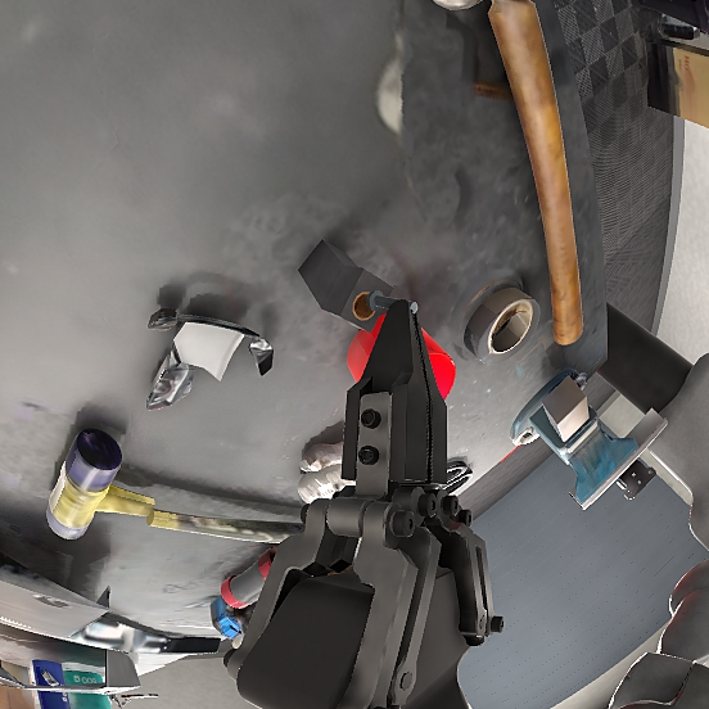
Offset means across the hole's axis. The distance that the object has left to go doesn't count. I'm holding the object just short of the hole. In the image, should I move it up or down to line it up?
down

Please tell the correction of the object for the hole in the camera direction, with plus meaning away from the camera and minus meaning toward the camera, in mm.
+3.6 mm

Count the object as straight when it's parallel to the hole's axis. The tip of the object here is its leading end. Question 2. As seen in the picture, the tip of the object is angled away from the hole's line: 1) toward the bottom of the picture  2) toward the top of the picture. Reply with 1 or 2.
1

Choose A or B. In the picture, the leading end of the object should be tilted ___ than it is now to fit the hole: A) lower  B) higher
B

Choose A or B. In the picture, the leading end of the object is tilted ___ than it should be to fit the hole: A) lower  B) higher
A

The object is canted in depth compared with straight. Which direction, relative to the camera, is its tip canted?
Toward the camera

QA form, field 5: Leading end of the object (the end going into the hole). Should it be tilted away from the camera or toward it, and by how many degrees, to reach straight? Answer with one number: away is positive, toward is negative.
11°
